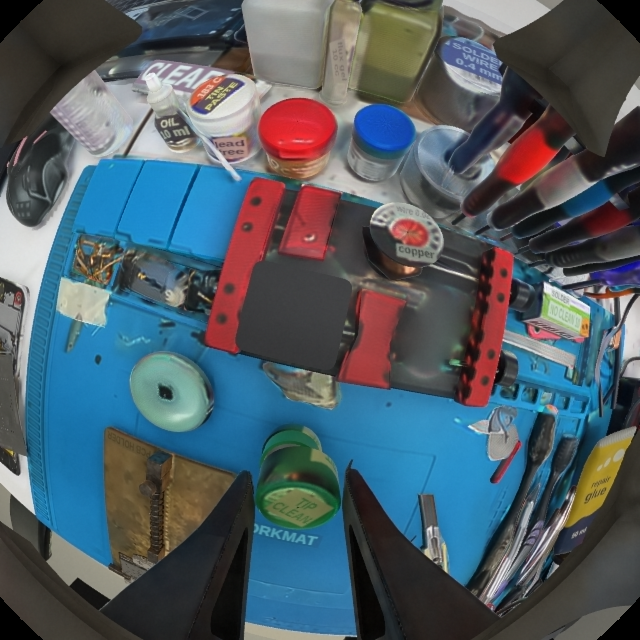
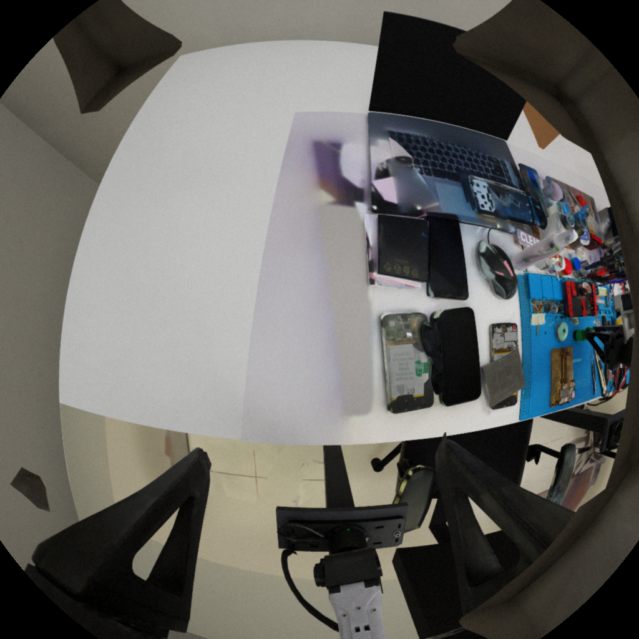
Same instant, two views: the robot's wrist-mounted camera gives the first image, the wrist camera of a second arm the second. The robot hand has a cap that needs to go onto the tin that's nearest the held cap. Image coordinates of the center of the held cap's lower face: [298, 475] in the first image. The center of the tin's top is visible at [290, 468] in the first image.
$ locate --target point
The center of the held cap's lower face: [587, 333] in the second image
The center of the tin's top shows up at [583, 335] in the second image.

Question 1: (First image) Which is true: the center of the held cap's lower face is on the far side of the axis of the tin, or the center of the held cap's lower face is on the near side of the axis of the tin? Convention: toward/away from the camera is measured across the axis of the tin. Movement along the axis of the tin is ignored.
Near side

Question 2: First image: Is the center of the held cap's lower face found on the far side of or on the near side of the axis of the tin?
Near side
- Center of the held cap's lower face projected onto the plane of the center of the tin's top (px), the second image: [583, 333]
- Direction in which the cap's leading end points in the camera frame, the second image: [-0.07, -0.16, 0.98]

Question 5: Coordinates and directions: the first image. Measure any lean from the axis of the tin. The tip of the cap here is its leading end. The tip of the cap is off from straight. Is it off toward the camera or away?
toward

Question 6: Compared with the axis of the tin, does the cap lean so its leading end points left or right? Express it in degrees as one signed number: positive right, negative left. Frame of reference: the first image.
-2
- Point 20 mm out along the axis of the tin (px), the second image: [589, 334]
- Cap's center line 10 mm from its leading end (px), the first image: [298, 493]
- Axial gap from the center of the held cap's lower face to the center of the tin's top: 10.1 mm
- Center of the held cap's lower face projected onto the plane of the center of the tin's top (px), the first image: [299, 465]

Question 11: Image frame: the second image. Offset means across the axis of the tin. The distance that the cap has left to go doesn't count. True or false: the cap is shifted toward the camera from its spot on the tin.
False

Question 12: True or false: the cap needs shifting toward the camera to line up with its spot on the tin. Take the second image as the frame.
True
